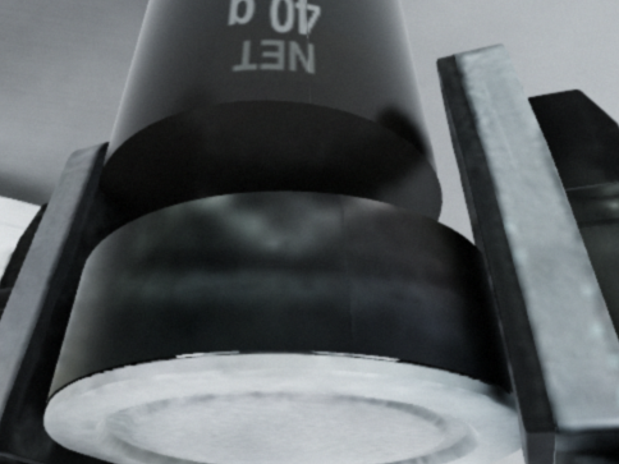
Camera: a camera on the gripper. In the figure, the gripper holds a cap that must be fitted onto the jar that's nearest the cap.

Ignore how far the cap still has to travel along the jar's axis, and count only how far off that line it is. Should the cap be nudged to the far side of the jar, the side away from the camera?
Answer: Yes

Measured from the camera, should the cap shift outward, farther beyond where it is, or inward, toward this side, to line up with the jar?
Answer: Outward

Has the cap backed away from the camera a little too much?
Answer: No

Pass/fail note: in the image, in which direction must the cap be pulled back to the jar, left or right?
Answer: Left

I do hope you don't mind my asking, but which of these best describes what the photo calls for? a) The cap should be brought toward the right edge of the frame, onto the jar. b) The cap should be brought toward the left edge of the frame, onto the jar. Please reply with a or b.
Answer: b
